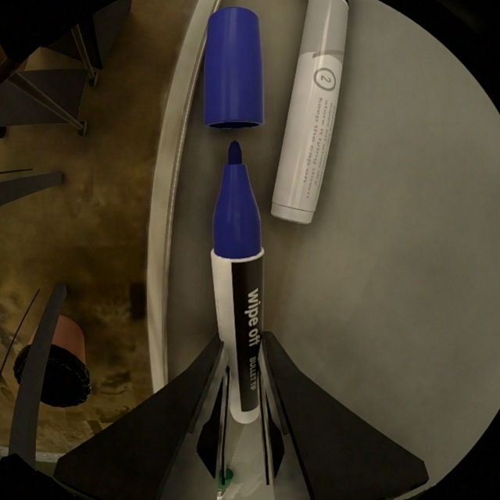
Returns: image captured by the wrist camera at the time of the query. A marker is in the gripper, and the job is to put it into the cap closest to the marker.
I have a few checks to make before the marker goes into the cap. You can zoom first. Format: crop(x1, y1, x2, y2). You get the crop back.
crop(180, 90, 310, 220)
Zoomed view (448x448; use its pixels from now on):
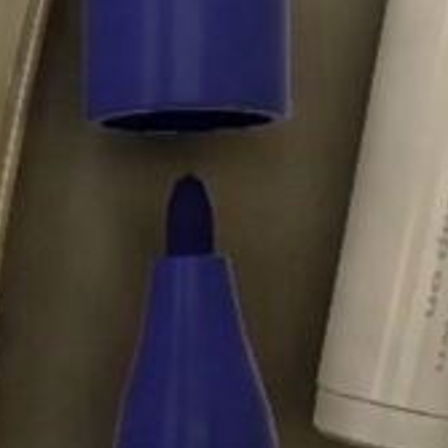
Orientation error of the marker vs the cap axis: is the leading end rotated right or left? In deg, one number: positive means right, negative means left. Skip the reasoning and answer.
0
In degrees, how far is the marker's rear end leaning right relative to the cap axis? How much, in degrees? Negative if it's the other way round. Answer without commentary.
0
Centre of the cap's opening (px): (186, 120)
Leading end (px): (188, 172)
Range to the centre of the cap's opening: 7.5 cm
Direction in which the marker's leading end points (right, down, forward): [-0.01, -0.93, -0.37]
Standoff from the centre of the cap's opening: 5 mm
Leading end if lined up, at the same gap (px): (187, 173)
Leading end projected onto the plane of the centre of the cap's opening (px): (187, 118)
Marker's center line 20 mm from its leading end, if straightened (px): (193, 395)
